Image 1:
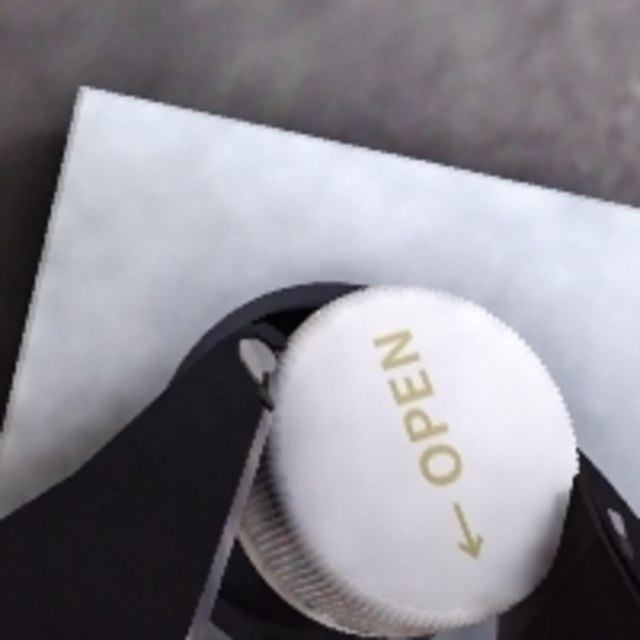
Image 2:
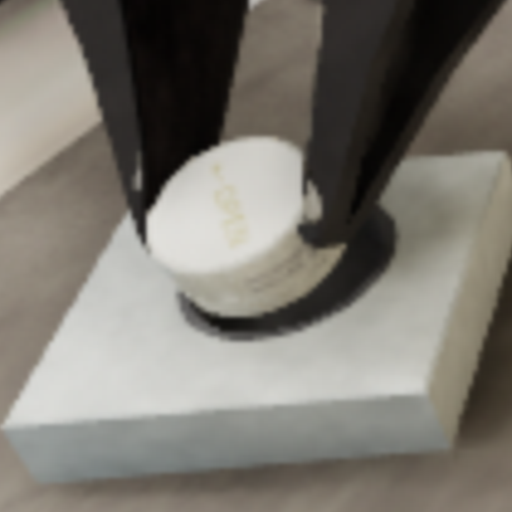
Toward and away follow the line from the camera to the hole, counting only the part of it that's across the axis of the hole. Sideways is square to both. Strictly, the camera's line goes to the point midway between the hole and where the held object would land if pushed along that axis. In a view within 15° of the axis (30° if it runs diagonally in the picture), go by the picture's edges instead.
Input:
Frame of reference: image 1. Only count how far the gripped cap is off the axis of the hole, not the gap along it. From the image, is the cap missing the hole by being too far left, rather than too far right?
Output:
No
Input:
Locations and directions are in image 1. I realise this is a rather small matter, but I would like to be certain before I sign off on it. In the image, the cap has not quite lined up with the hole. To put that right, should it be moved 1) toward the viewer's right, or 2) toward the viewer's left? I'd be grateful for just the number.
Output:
2
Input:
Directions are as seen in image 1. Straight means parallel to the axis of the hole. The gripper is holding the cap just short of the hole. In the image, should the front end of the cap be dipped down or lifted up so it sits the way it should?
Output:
up
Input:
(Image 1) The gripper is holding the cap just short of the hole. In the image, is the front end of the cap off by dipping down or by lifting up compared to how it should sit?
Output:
down
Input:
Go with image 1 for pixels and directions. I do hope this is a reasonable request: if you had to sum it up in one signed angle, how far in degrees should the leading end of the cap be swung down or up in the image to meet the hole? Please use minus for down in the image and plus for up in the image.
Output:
+13°
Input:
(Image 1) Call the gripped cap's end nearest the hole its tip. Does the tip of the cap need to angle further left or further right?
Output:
Further right
